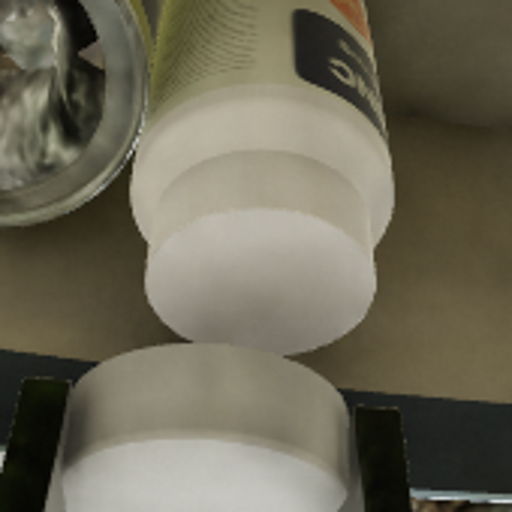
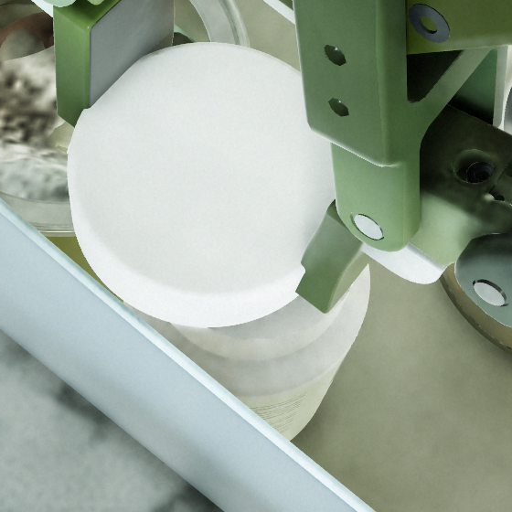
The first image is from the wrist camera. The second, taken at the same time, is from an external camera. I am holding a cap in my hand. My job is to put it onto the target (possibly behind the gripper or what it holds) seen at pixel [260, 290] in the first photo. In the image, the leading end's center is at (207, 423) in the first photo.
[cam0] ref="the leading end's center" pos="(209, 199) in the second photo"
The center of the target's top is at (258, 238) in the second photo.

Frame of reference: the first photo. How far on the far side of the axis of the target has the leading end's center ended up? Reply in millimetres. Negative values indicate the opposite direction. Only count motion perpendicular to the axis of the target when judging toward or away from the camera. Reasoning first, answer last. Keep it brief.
The first photo: leading end at (207, 423), target at (260, 290)
The second photo: leading end at (209, 199), target at (258, 238)
Let g be the gap along the axis, d the offset away from the first photo's camera, and s the offset to the right in the first photo
s ≈ -7.9 mm
In the first photo it looks 22.4 mm out along the axis: 0.77 g + 0.64 d + 0.02 s = 22.4
In the second photo it looks 4.6 mm out along the axis: 0.37 g - 0.87 d - 0.33 s = 4.6
Solving: g = 23.1 mm, d = 7.5 mm
So: 7.5
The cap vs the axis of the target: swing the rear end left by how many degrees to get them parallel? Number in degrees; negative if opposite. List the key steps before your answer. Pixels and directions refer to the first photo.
Leading end at (207, 423)
10 mm back along its center line: (203, 476)
If it were straight, that would be at (203, 476)
The difference has a component of 0.3 px right
At about 6.24 px/mm, that's 0.3 / 6.24 = 0.0 mm
Its rear end leans asin(0.0 / 10) = 0° that way
So: 0
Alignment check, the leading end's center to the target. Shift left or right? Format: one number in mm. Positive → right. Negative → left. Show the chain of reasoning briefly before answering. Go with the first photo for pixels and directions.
Leading end at (207, 423), target at (260, 290)
Gap along the axis ≈ 23.1 mm
Pushed straight on, it lands at (215, 315)
Its miss has a component of 43.8 px left
Scale that way ≈ 5.55 px/mm
Offset = 43.8 / 5.55 = 7.9 mm
So: 7.9
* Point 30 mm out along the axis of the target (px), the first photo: (255, 439)
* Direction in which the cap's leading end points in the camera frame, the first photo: [0.08, -0.73, 0.67]
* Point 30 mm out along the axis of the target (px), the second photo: (273, 175)
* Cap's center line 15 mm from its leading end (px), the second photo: (213, 165)
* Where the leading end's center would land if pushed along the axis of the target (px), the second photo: (202, 245)
